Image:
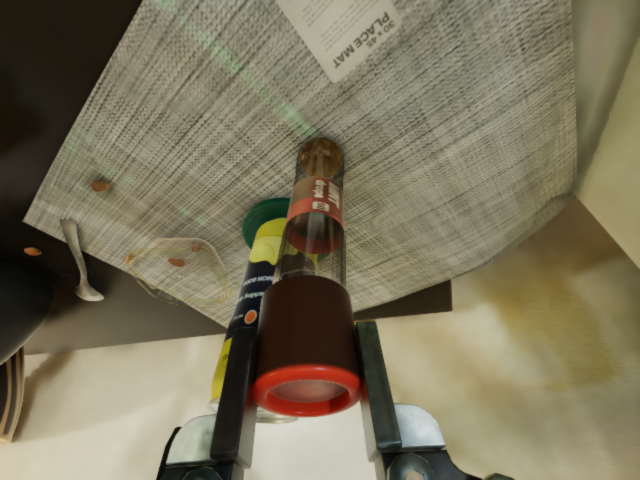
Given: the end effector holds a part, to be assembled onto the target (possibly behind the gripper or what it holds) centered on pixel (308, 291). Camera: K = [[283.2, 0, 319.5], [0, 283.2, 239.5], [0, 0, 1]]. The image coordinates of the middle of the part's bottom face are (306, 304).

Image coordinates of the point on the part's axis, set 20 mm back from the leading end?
(306, 348)
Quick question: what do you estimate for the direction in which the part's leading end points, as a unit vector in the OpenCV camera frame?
[-0.03, -0.65, 0.76]
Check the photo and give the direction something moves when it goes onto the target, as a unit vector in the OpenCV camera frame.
[0.06, -0.73, 0.68]
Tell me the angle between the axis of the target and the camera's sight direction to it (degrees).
58
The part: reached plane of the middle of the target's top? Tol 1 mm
No
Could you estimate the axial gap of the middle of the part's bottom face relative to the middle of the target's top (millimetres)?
7
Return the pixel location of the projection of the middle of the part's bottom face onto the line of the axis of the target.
(307, 305)
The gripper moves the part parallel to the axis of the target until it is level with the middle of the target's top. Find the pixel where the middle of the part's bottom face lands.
(307, 290)
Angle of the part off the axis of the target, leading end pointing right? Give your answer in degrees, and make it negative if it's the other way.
-5
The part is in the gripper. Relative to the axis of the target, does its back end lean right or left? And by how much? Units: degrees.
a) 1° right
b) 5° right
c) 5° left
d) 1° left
b
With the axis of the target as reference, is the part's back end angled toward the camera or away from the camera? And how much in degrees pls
7° toward
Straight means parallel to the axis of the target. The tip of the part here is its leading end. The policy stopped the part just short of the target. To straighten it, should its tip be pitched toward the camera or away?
Its tip should be pitched toward the camera.
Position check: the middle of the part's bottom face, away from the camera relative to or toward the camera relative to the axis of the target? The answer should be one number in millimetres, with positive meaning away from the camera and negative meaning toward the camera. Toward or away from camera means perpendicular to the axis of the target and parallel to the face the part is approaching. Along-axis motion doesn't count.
0
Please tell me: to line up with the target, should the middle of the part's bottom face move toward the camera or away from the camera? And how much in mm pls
0 mm
